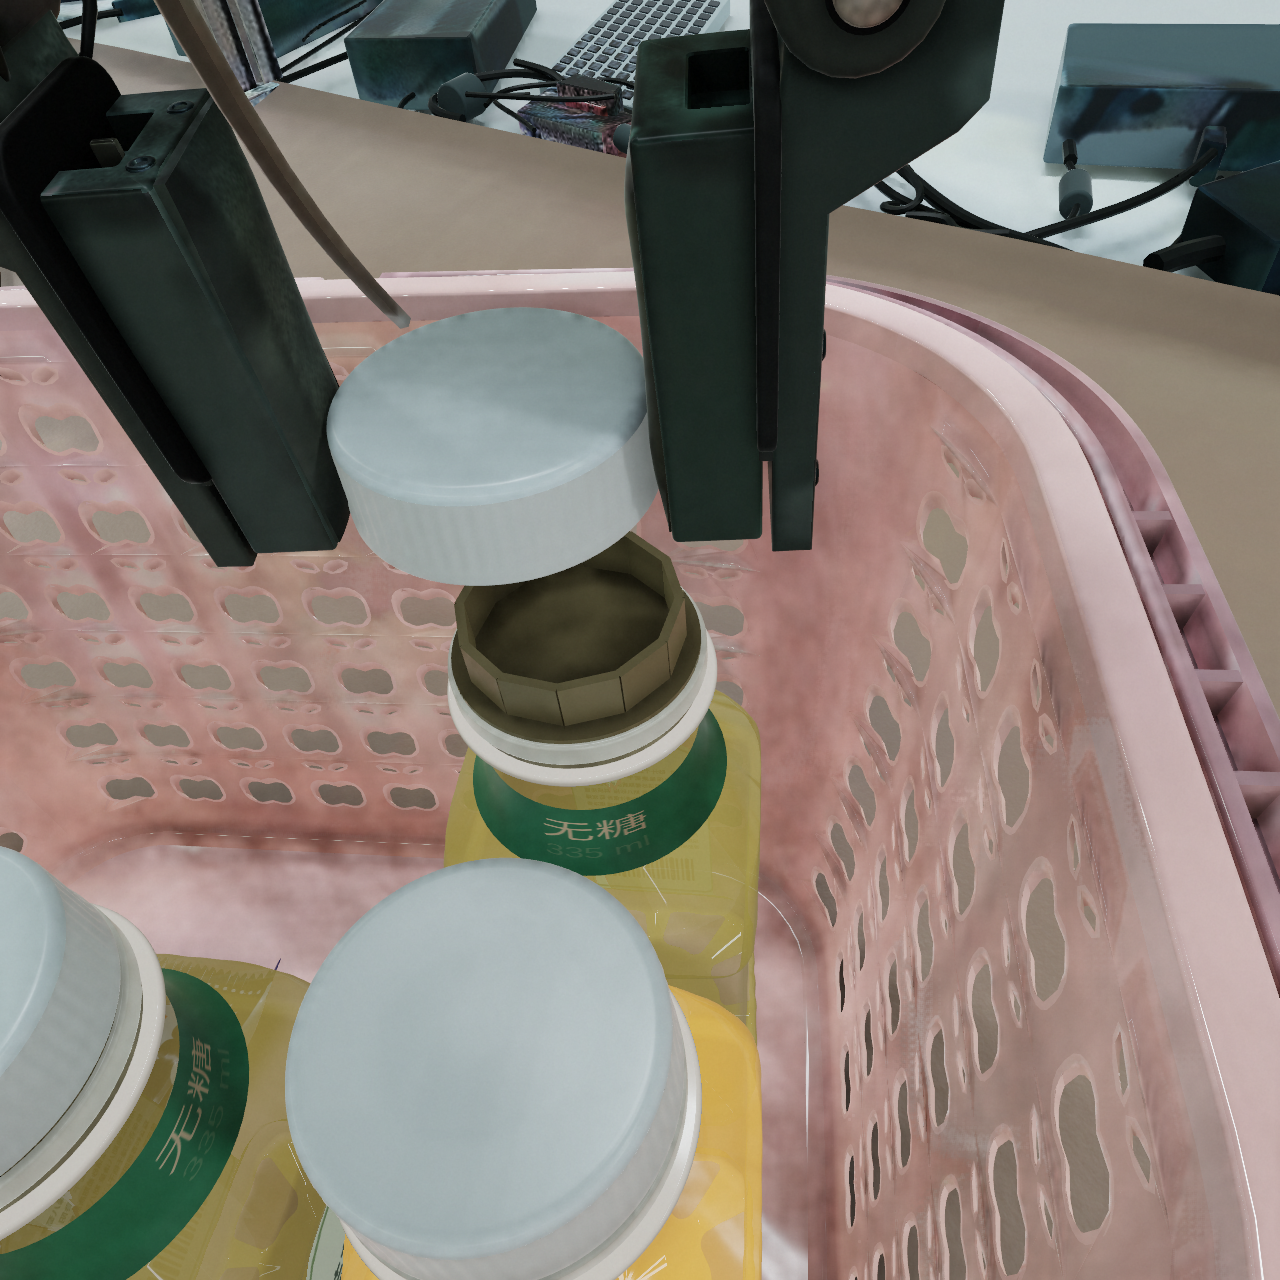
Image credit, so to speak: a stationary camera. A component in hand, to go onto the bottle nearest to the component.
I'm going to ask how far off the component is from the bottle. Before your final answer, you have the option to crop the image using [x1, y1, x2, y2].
[280, 320, 760, 800]
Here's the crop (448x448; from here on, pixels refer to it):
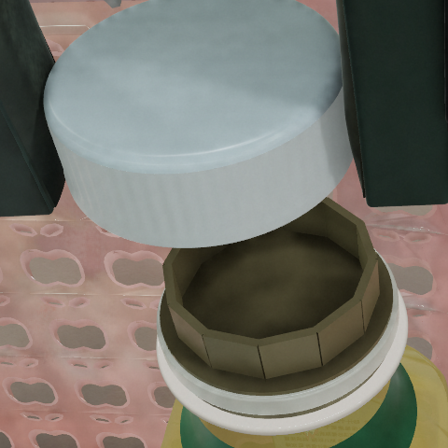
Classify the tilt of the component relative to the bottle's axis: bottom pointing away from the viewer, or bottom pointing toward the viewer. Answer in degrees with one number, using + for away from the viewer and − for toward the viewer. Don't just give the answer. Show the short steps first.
If it were straight, the component would be seen about 54° from end-on
It's seen about 53° from end-on
Its rear end leans 54 - 53 = 1° toward the viewer, so its bottom points away from the viewer
=> 1
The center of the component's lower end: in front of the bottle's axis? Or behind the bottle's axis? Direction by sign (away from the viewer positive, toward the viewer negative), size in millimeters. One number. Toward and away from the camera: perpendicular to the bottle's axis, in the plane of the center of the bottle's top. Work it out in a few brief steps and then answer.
Bottom at (212, 146), bottle at (268, 260)
Gap along the axis ≈ 23.3 mm
Pushed straight on, it lands at (240, 267)
Its miss has a component of 1.1 px toward the viewer
Scale that way ≈ 4.55 px/mm
Offset = 1.1 / 4.55 = 0.2 mm
=> -0.2
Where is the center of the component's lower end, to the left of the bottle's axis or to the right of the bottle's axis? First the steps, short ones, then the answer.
Bottom at (212, 146), bottle at (268, 260)
Gap along the axis ≈ 23.3 mm
Pushed straight on, it lands at (240, 267)
Its miss has a component of 29.1 px to the left
Scale that way ≈ 6.53 px/mm
Offset = 29.1 / 6.53 = 4.5 mm
=> left
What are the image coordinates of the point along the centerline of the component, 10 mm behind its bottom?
(197, 83)
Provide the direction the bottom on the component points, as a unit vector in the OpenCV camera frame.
[0.08, 0.66, 0.75]
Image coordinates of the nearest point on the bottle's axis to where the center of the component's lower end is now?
(245, 138)
